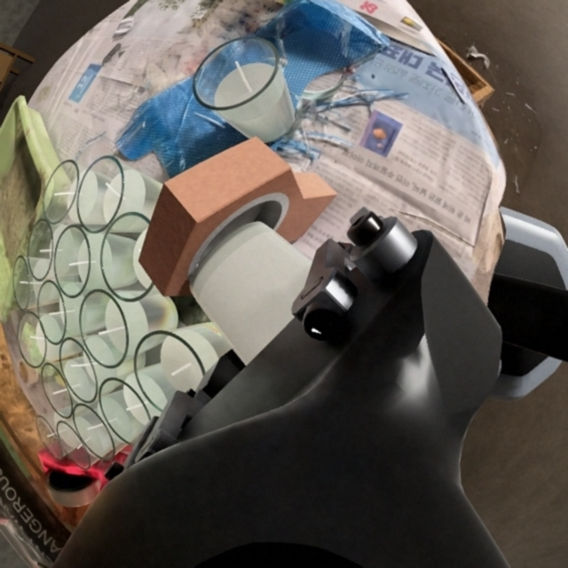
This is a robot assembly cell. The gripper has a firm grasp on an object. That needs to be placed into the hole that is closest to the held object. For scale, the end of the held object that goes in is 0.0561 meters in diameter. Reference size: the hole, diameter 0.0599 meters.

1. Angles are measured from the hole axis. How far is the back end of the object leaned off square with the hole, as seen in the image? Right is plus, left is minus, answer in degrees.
2°
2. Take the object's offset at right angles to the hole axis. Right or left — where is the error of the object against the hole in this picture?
Left
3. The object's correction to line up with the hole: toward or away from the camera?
Away
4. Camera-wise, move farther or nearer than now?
Farther
